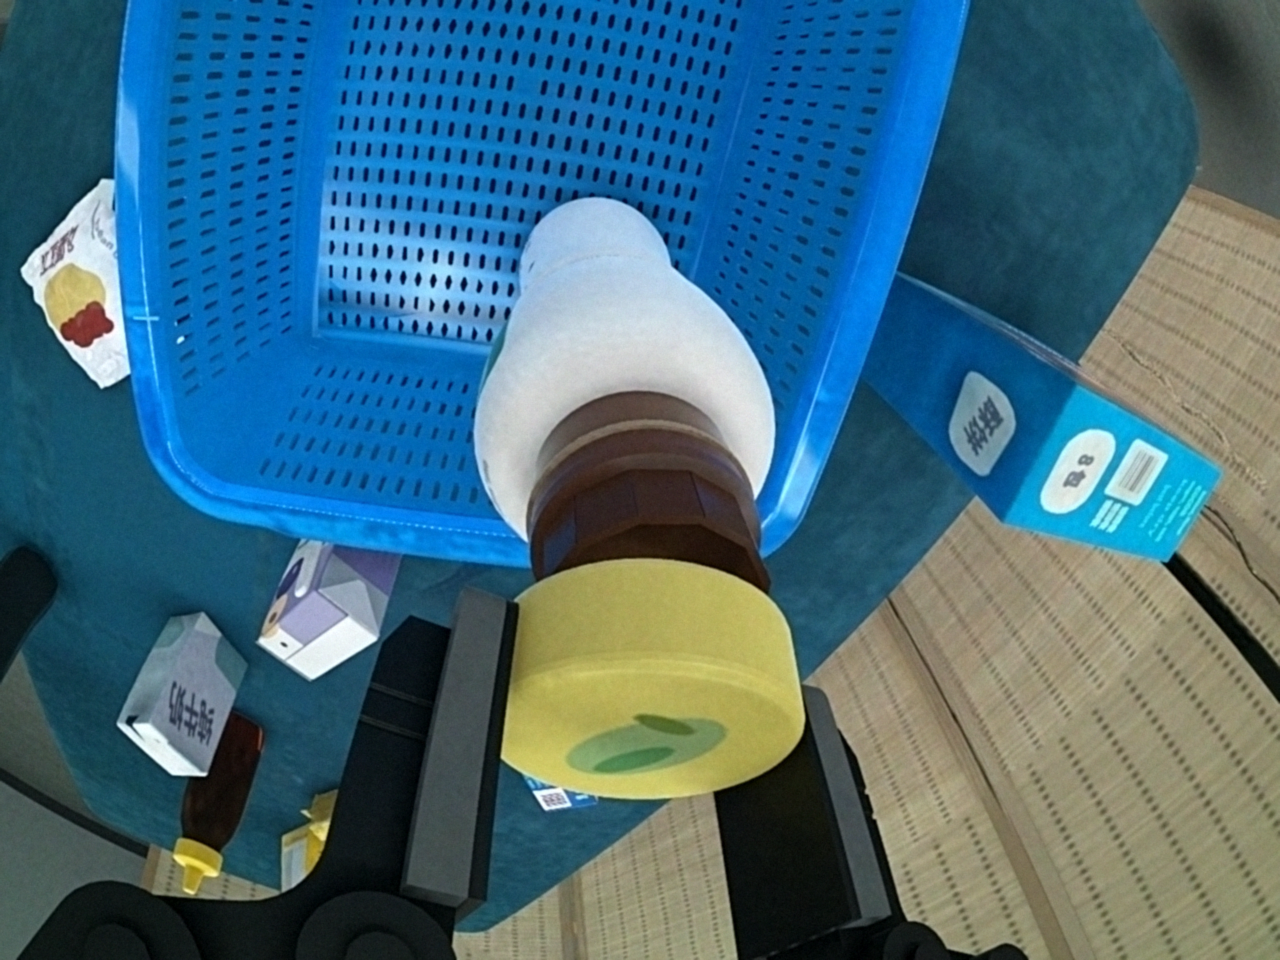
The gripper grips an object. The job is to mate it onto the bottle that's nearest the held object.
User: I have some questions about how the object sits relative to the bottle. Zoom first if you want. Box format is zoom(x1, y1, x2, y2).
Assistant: zoom(380, 380, 910, 910)
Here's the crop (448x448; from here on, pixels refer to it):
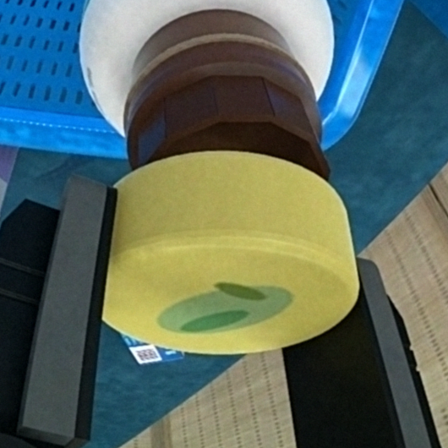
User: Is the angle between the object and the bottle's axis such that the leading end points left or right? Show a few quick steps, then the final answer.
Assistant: Leading end at (222, 229)
10 mm back along its center line: (222, 283)
If it were straight, that would be at (229, 278)
The difference has a component of 8.6 px left
At about 6.7 px/mm, that's 8.6 / 6.7 = 1.3 mm
Its back end leans asin(1.3 / 10) = 7° that way, so its leading end points right
So: Right
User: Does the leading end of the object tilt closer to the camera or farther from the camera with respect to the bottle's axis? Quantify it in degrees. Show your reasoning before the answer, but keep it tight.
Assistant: Leading end at (222, 229)
10 mm back along its center line: (222, 283)
If it were straight, that would be at (229, 278)
The difference has a component of 4.1 px farther from the camera
At about 3.7 px/mm, that's 4.1 / 3.7 = 1.1 mm
Its back end leans asin(1.1 / 10) = 6° that way, so its leading end points closer to the camera
So: Closer, 6°
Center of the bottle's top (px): (234, 192)
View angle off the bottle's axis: 46°
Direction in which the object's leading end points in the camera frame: [0.00, -0.65, 0.76]
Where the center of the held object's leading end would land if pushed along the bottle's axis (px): (216, 193)
